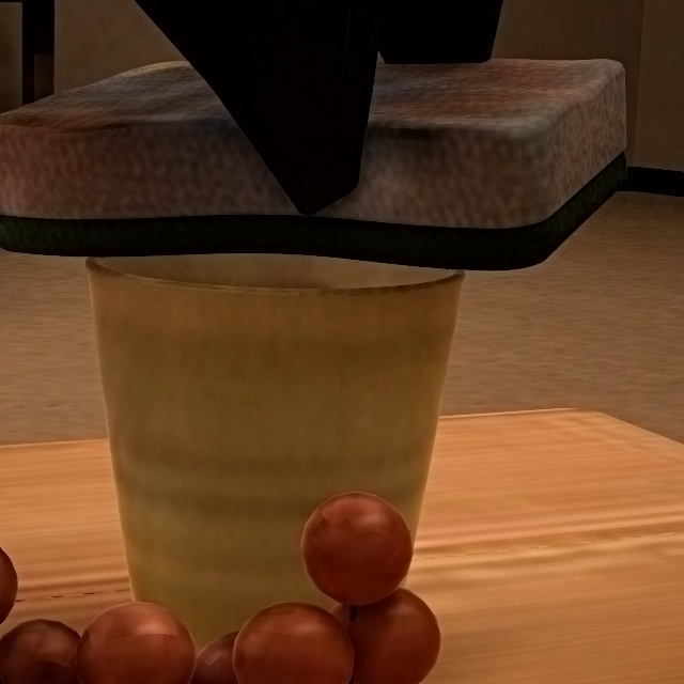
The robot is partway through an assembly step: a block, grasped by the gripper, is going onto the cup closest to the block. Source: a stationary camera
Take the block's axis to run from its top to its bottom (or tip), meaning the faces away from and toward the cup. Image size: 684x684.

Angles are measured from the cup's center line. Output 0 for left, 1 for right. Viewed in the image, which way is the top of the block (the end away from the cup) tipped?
0

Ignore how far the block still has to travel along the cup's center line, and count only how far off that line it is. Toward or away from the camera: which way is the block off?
Toward the camera

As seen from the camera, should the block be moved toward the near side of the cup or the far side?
far

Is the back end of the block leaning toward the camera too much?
Yes

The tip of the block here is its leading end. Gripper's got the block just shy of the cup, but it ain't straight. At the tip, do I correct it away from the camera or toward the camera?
Toward
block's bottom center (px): [312, 216]
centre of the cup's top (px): [276, 261]
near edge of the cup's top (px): [273, 289]
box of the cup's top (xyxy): [85, 237, 465, 289]
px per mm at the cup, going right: 4.9
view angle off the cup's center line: 82 degrees
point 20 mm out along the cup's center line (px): [278, 162]
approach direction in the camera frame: [-0.04, 0.98, 0.18]
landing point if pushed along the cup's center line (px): [310, 267]
